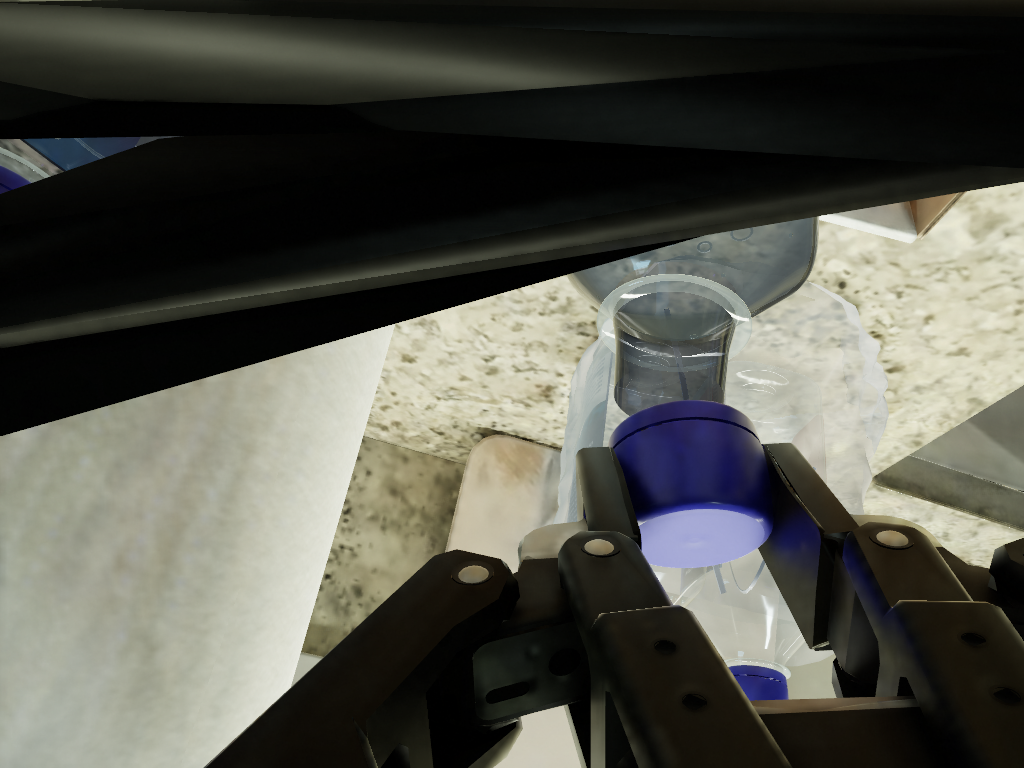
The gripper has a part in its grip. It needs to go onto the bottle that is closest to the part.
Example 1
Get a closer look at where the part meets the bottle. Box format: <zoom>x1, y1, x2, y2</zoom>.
<zoom>540, 280, 810, 550</zoom>
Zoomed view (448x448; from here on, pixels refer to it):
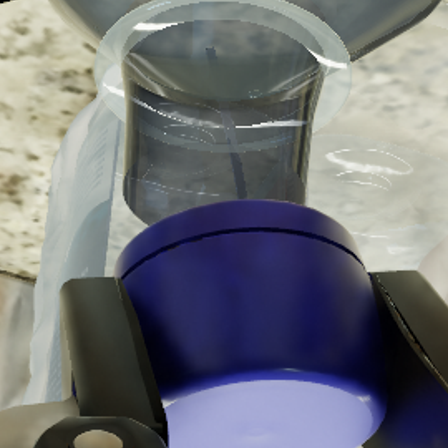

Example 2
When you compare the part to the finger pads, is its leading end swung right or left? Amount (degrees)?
0.9° right

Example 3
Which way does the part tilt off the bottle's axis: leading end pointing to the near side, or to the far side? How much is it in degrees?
1.3° to the far side

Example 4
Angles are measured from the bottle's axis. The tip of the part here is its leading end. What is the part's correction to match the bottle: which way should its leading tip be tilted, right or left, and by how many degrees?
Right, 9.1 degrees

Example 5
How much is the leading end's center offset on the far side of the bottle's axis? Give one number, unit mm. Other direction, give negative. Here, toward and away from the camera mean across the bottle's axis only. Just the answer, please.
-0.4

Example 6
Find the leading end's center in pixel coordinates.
(233, 264)

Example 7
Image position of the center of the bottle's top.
(212, 196)

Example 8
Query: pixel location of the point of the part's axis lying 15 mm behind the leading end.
(248, 376)

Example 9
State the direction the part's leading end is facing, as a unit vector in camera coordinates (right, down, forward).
[0.00, -0.81, 0.58]

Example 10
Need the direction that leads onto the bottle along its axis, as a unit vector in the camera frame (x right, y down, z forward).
[0.15, -0.83, 0.54]

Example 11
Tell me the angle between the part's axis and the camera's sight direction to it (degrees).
58.8

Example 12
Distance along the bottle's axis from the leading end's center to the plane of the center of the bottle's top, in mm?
9.8 mm

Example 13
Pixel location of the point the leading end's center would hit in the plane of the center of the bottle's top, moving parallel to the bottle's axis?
(237, 195)

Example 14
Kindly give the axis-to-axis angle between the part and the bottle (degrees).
9.2
